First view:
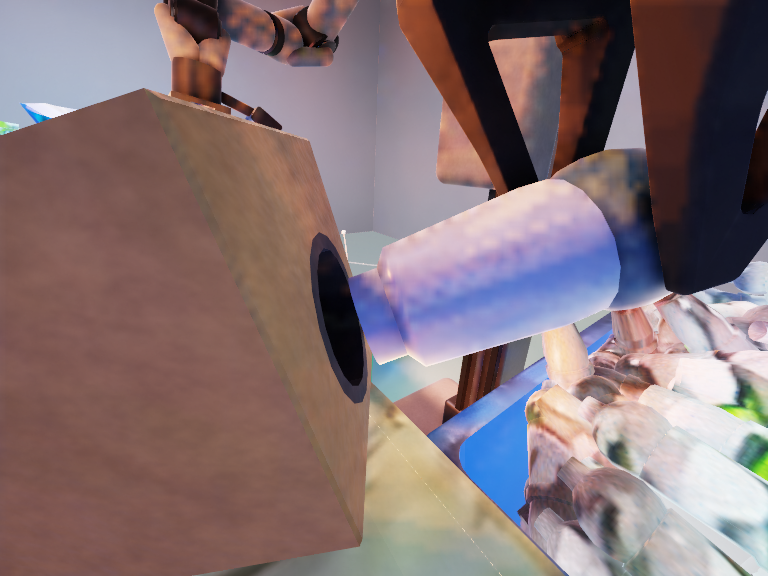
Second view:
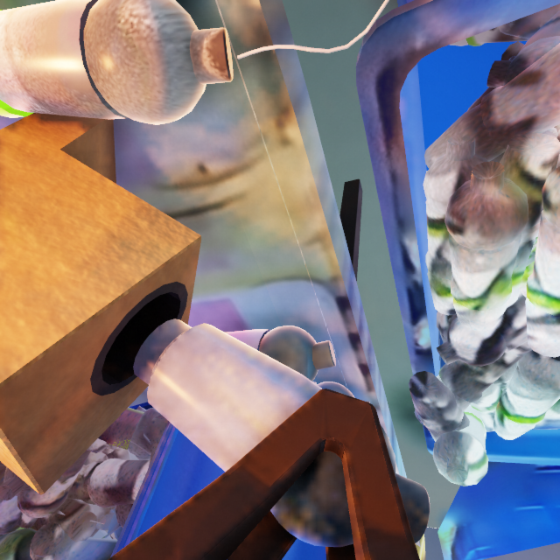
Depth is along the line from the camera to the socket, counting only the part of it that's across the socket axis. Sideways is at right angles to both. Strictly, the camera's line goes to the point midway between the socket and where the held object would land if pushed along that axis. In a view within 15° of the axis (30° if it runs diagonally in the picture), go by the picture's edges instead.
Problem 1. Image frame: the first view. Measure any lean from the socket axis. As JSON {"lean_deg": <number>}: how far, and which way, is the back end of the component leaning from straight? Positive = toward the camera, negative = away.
{"lean_deg": -5}
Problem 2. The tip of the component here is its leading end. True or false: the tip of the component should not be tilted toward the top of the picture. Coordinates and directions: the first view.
False
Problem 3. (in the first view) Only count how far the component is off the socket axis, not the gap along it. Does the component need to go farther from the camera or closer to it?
Farther from the camera, by 1.9 mm.
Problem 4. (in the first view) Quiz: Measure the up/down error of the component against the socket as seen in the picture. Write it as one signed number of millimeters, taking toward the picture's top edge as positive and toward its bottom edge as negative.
-2.4 mm
